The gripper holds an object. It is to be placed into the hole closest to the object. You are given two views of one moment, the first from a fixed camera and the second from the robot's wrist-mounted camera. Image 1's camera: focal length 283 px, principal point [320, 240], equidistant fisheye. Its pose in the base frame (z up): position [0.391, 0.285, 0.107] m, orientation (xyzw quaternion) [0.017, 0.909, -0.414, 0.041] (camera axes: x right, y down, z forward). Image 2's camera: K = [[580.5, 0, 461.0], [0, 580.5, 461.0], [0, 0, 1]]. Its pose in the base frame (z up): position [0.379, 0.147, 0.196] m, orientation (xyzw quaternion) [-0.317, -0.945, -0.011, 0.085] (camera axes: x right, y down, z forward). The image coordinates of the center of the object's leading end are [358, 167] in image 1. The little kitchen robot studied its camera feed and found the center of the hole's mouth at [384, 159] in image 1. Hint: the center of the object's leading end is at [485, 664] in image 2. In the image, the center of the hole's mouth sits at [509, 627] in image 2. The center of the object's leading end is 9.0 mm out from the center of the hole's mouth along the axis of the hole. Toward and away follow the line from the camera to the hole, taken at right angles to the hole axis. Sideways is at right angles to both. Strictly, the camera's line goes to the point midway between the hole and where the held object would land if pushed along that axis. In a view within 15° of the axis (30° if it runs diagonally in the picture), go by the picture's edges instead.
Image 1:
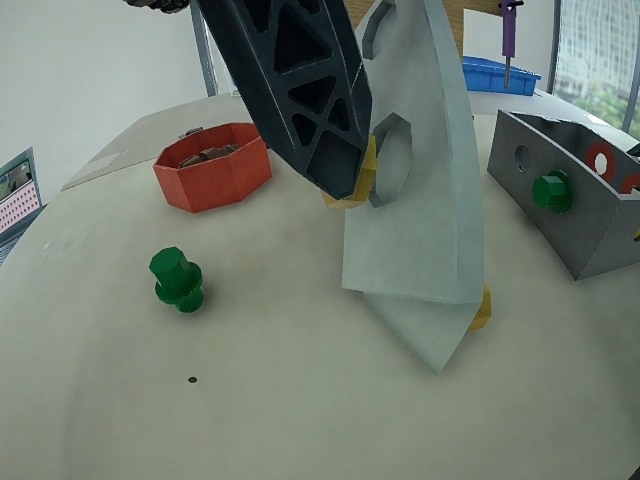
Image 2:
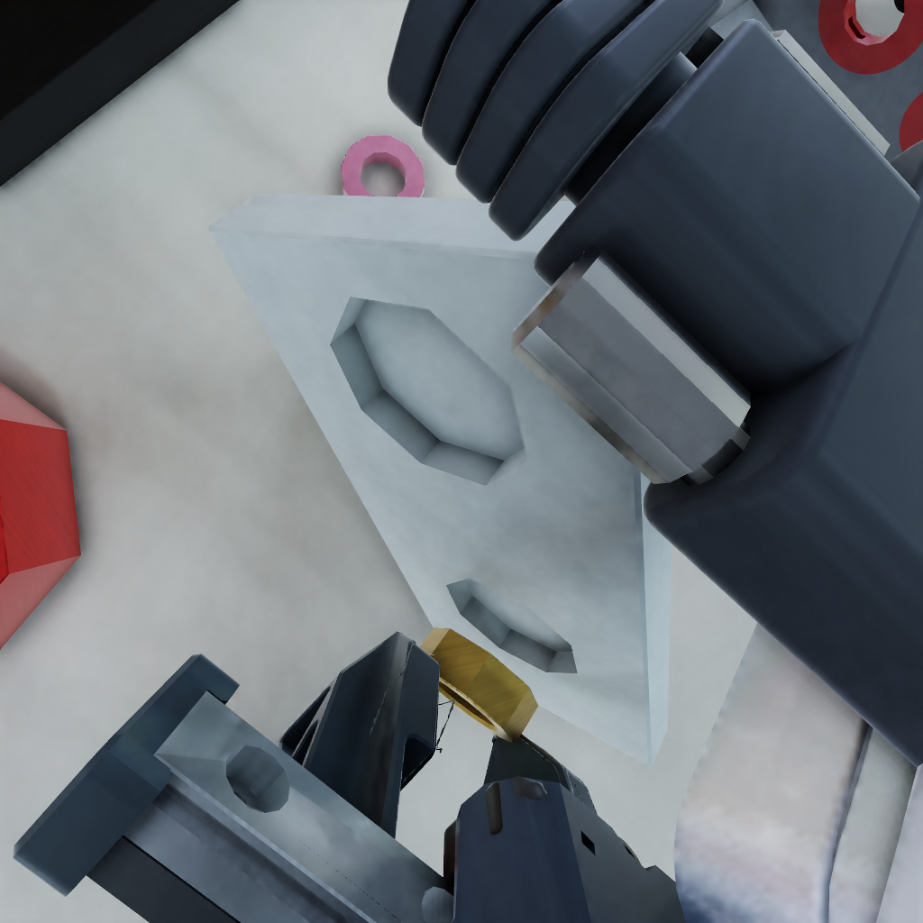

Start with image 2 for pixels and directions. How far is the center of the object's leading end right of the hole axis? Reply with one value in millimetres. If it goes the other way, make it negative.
-0.3
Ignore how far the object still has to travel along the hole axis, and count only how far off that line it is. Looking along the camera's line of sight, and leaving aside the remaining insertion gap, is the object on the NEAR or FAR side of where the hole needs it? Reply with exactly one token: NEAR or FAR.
FAR
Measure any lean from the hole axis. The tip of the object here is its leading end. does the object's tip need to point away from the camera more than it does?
yes
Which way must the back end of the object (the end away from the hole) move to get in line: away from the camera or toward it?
Toward it
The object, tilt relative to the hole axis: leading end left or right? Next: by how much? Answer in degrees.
2° right
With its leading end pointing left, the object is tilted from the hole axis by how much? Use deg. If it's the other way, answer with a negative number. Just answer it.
-2
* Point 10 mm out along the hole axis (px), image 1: [359, 153]
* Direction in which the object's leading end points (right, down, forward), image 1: [0.96, 0.03, 0.27]
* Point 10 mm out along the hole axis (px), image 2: [486, 664]
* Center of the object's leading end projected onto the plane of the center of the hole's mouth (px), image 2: [505, 632]
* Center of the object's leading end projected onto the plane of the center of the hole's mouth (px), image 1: [381, 172]
